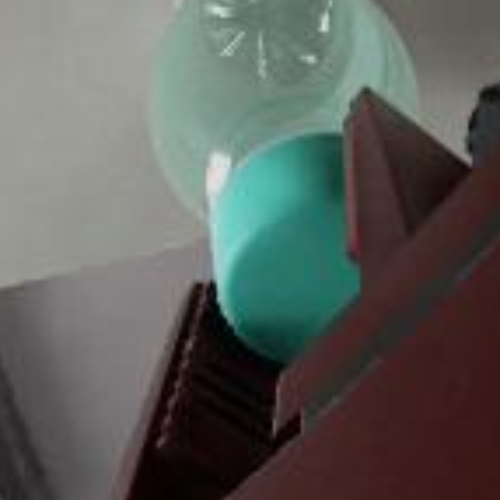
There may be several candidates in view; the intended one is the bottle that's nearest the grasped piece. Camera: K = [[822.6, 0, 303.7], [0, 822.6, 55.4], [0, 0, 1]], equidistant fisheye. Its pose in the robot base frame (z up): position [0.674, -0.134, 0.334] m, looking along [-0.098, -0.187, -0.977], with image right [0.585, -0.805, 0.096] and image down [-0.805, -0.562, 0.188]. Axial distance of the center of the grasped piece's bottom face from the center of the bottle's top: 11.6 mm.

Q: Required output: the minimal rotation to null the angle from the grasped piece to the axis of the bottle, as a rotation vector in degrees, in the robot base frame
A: [-8, 8, 0]

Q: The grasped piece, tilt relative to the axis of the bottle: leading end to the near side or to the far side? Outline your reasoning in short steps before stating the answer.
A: If it were straight, the grasped piece would be seen about 23° from end-on
It's seen about 34° from end-on
Its tail end leans 34 - 23 = 11° to the far side, so its leading end points to the near side
=> Near side

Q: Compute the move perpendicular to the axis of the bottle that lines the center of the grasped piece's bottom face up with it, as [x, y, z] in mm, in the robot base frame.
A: [1.3, 1.6, 0.0]

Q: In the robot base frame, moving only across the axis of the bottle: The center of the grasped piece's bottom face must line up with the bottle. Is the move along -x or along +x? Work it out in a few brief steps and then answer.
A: Move right ≈ 0.0 mm, along [0.78, -0.63, 0.00]
Move to the far side ≈ -2.1 mm, along [-0.63, -0.78, 0.00]
x: 0.0 × 0.78 + -2.1 × -0.63 = 1.3 mm
=> +x

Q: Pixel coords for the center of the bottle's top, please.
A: x=305, y=187

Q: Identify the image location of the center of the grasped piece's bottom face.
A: x=316, y=223

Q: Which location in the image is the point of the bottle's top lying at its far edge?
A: x=330, y=272

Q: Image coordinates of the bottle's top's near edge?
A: x=279, y=94

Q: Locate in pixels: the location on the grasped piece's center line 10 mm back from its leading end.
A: x=325, y=260

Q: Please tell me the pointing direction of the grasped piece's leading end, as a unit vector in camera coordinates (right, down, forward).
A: [-0.12, -0.37, 0.92]

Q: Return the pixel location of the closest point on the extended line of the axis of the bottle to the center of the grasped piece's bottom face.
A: x=313, y=212

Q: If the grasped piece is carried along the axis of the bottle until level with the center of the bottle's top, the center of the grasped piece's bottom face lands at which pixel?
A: x=308, y=198

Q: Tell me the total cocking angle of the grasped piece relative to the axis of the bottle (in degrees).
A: 11
